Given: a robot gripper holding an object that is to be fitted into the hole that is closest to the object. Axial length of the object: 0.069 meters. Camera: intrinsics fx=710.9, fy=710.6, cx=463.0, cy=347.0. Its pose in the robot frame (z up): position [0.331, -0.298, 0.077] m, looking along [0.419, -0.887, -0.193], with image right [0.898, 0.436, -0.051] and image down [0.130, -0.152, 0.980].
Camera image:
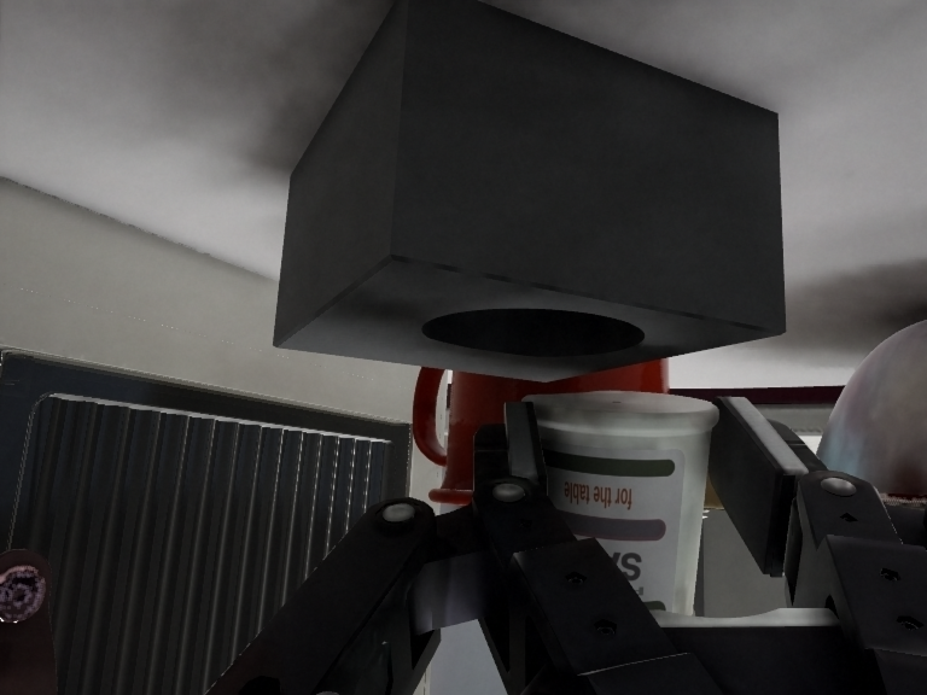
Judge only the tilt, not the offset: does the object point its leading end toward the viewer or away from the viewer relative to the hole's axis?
Toward

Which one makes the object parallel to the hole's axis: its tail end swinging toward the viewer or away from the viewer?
Toward

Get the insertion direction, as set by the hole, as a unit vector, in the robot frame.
[0.00, 0.00, -1.00]

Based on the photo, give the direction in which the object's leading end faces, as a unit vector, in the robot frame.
[-0.14, 0.21, -0.97]

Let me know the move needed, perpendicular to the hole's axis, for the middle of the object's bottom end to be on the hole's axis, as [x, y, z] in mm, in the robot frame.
[-29.4, 9.4, 0.0]

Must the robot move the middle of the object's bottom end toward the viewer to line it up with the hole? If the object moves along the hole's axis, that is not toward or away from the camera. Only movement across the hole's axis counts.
Yes

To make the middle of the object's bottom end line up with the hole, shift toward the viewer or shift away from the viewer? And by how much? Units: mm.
Toward, 24.4 mm

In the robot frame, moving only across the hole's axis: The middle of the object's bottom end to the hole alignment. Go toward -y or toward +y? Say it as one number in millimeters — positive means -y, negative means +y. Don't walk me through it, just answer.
-9.4
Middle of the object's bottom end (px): (617,398)
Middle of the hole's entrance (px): (531,336)
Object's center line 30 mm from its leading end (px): (613,525)
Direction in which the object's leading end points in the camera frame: [0.02, -1.00, -0.06]
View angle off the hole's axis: 78 deg
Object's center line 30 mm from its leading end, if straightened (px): (616,531)
